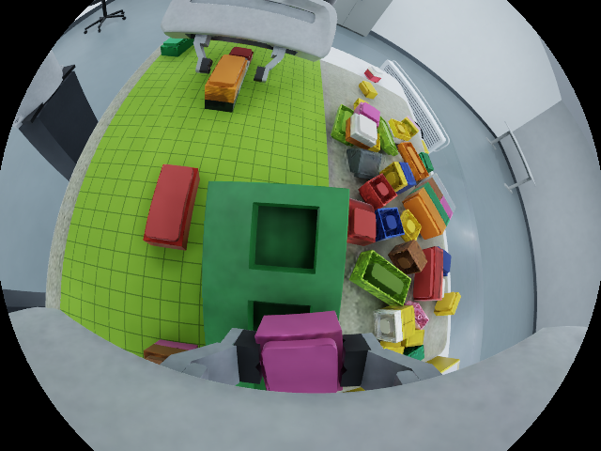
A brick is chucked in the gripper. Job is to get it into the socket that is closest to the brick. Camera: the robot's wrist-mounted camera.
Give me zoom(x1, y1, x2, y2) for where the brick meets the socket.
zoom(220, 230, 410, 420)
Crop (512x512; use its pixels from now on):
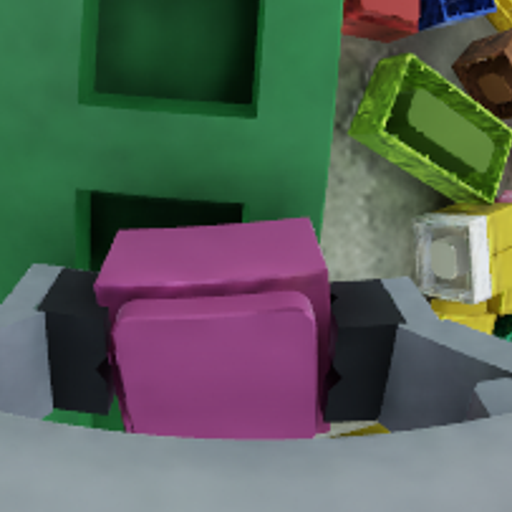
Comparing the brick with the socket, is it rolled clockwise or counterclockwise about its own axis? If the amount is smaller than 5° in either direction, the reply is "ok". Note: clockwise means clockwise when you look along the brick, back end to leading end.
counterclockwise
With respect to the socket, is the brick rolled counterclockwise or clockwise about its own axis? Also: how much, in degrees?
9° counterclockwise
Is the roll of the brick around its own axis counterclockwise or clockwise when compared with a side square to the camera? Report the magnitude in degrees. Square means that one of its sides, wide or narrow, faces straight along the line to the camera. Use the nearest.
6° counterclockwise
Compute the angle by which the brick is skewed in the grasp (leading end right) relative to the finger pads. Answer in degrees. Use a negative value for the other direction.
0
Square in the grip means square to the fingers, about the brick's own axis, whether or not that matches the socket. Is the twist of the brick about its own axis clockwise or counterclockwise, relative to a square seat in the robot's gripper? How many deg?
7° counterclockwise
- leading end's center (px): (220, 305)
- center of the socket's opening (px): (157, 274)
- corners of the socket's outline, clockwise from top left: (74, 188), (249, 203), (235, 347), (75, 332)
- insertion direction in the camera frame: [0.00, 0.03, 1.00]
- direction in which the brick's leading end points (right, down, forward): [0.01, 0.00, 1.00]
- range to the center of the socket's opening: 11.2 cm
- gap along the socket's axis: 11.0 mm
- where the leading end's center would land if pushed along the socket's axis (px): (220, 277)
